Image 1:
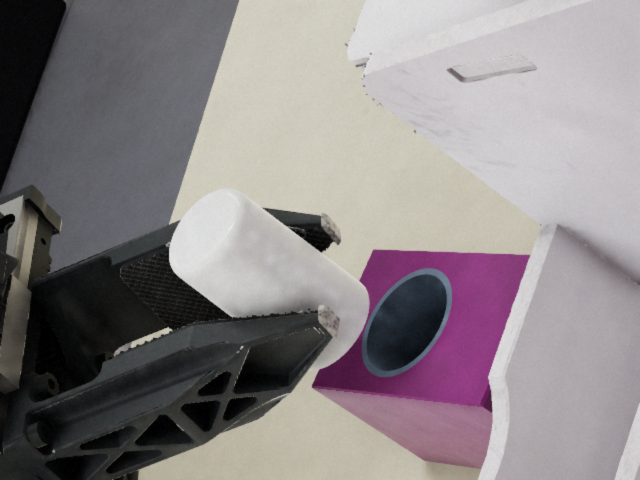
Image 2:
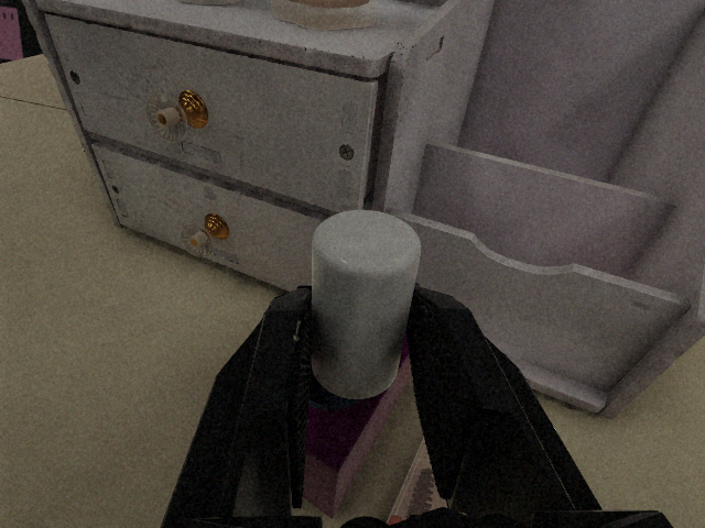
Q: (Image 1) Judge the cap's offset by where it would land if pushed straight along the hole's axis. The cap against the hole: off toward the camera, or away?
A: away
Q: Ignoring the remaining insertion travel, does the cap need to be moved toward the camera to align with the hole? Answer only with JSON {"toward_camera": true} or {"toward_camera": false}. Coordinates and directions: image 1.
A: {"toward_camera": true}
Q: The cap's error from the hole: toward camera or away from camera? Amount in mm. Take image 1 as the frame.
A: Away from camera, 0.7 mm.
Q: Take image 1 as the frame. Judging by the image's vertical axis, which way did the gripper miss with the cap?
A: Down
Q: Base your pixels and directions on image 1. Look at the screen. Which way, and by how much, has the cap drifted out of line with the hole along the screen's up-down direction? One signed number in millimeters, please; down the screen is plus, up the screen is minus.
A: +10.4 mm
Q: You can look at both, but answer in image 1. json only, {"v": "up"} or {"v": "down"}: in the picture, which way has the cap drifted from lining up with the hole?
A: {"v": "down"}
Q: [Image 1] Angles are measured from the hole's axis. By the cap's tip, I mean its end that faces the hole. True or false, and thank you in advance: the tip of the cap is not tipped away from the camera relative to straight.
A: False
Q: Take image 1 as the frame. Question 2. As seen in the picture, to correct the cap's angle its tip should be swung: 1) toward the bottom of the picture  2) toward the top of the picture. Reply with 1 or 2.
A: 2
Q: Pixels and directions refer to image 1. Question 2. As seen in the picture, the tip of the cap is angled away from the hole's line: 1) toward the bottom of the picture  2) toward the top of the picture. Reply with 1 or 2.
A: 1
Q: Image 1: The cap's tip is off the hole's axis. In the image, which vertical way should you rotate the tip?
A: Up
